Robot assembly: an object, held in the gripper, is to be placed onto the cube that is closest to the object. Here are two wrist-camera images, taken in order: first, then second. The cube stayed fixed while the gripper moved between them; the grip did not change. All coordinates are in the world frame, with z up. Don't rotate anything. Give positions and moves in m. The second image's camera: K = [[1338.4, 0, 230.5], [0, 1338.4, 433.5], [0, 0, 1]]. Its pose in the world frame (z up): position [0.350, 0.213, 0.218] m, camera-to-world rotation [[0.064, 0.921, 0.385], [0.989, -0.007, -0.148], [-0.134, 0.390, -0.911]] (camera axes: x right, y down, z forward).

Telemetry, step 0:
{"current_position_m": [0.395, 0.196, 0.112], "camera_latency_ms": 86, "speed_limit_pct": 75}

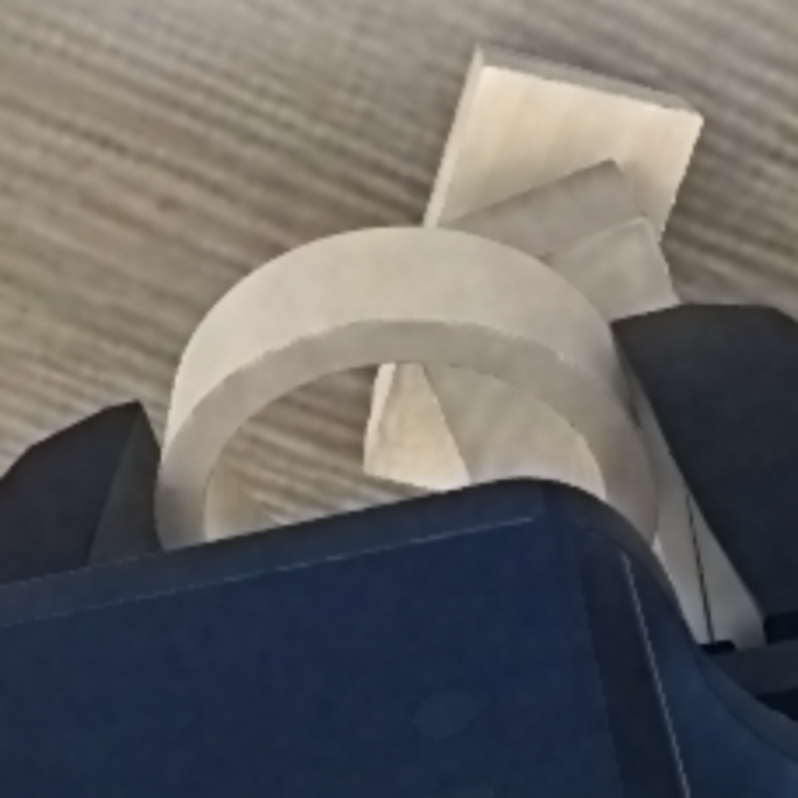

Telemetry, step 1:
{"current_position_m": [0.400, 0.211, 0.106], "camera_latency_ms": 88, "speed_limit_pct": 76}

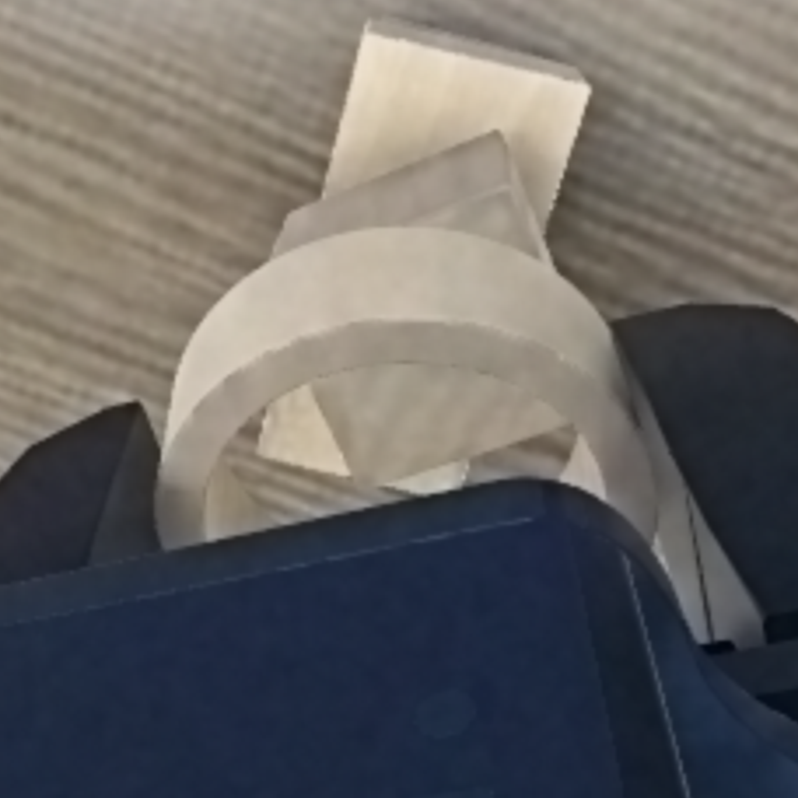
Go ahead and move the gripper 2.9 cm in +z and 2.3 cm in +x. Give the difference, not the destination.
[0.023, 0.000, 0.029]
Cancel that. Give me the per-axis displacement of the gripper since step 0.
[0.005, 0.015, -0.006]
